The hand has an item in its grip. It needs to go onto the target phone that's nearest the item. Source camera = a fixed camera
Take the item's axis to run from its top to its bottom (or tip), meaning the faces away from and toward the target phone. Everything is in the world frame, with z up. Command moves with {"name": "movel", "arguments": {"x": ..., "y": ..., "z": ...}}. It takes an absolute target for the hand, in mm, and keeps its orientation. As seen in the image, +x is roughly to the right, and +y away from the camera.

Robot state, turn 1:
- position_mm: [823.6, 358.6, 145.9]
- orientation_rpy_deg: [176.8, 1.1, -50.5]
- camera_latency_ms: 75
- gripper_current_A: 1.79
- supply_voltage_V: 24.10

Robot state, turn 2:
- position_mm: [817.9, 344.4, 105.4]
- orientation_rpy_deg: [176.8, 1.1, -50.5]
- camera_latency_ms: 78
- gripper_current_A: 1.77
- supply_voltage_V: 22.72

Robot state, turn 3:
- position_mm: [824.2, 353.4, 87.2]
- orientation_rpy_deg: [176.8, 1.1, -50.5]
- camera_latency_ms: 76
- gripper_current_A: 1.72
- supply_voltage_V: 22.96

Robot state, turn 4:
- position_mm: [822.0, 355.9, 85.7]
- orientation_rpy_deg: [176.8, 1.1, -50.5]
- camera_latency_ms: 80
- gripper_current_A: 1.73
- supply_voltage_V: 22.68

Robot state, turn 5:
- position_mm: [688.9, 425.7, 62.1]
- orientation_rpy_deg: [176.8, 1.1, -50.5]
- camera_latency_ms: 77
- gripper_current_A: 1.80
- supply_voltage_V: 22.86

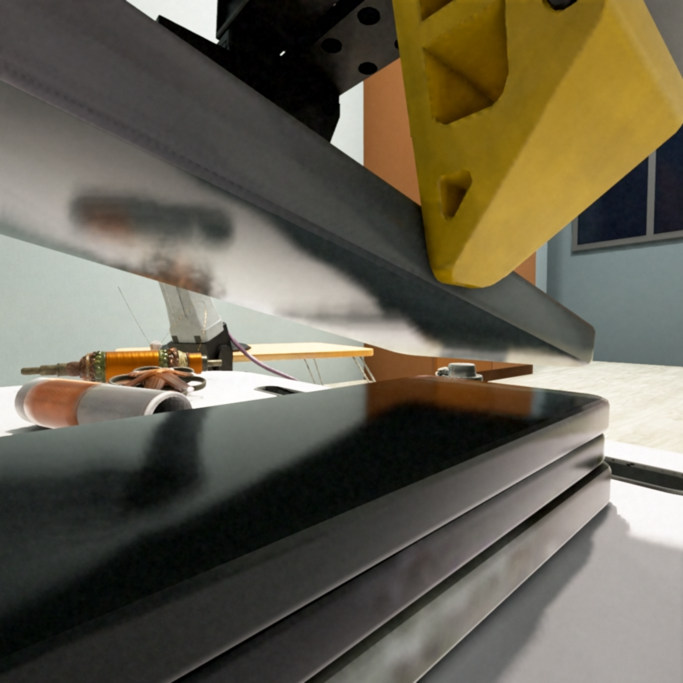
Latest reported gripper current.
1.80 A

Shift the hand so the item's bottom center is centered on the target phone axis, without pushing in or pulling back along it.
{"name": "movel", "arguments": {"x": 695.1, "y": 425.9, "z": 62.1}}

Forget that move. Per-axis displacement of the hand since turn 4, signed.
[-133.1, 69.8, -23.6]
